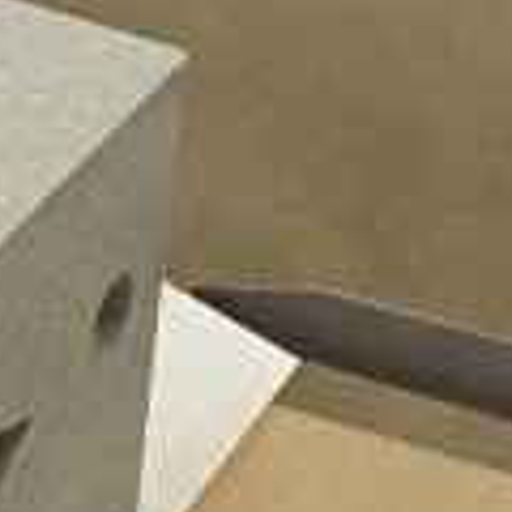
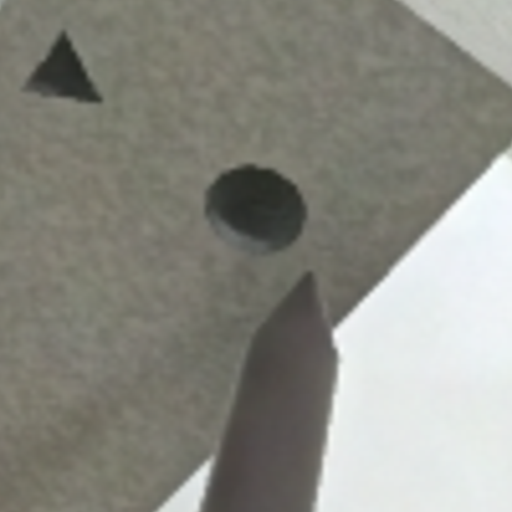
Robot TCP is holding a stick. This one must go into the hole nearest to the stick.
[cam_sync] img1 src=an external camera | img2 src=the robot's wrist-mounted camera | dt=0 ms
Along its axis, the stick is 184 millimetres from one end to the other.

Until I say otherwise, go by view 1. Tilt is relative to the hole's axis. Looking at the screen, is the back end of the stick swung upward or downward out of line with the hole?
upward
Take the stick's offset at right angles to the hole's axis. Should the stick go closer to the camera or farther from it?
Closer
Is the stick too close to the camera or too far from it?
Too far
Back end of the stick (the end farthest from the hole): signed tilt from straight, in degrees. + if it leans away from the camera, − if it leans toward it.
-2.1°
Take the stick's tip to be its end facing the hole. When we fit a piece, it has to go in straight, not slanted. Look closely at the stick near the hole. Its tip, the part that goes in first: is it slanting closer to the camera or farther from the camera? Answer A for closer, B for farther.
B
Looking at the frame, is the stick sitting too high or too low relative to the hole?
Too high
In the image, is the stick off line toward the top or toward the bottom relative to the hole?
Toward the top
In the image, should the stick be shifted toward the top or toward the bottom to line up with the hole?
Toward the bottom
